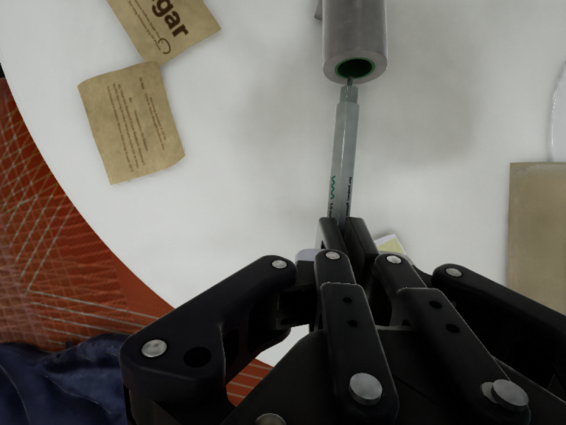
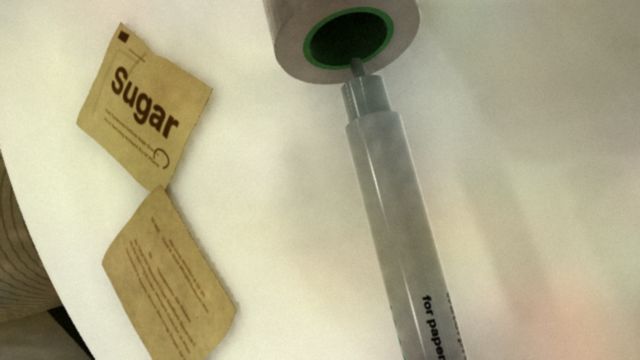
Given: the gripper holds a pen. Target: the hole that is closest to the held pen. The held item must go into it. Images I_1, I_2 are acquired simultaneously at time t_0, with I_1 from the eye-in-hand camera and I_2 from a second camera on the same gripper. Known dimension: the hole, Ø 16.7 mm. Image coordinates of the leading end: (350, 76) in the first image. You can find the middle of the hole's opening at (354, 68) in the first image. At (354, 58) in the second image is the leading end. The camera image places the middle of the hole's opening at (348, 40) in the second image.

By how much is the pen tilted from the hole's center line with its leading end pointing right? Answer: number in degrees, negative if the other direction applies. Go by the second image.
2
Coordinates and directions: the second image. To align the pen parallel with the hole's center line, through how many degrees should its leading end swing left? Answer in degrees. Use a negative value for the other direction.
2
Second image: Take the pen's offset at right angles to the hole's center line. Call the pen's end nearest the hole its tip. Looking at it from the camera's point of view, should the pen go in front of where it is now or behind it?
front
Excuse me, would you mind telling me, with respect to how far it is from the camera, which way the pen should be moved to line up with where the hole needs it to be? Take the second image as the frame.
Nearer the camera
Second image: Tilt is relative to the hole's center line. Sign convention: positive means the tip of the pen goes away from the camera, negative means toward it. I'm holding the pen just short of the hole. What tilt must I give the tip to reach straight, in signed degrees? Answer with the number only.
6
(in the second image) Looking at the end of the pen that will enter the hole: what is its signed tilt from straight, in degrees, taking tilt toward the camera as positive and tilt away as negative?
6°
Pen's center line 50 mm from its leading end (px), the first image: (341, 176)
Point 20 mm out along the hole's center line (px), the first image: (355, 107)
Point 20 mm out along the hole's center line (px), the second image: (374, 122)
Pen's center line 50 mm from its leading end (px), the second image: (417, 293)
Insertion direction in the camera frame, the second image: [-0.23, -0.89, 0.39]
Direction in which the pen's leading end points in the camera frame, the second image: [-0.21, -0.94, 0.28]
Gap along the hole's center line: 2 mm
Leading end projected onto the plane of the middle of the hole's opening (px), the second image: (352, 50)
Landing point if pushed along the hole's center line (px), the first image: (350, 72)
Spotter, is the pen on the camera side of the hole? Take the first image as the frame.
No
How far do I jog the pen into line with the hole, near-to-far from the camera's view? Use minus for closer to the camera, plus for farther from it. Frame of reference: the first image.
-3 mm
